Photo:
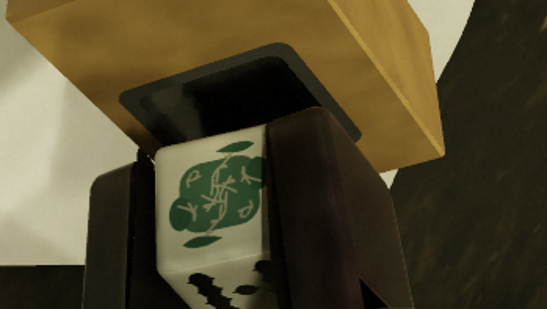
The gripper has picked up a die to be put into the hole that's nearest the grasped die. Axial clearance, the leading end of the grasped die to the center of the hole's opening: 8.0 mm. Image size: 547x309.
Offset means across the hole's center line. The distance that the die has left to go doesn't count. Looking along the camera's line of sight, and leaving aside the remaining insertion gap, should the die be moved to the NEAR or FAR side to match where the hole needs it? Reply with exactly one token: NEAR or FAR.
FAR
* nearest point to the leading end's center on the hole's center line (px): [242, 172]

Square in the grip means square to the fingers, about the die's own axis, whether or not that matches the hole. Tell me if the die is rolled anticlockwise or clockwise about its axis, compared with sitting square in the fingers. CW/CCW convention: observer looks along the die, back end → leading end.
clockwise
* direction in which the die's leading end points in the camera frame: [-0.04, -0.79, 0.61]
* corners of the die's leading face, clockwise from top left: [151, 145], [283, 115], [321, 180], [198, 206]
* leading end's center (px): [238, 163]
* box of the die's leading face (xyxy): [151, 115, 321, 206]

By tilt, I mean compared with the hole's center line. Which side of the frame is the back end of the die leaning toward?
Right

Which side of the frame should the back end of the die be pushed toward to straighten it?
Left

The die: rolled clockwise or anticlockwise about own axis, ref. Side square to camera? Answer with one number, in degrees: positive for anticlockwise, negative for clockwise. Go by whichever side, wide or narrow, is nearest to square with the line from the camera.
16

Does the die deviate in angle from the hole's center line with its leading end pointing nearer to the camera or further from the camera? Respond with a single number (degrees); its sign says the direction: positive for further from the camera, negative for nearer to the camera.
-2
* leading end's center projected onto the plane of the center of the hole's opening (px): [237, 108]

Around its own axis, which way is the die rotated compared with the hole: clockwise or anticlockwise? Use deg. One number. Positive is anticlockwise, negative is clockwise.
-9
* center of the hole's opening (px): [242, 117]
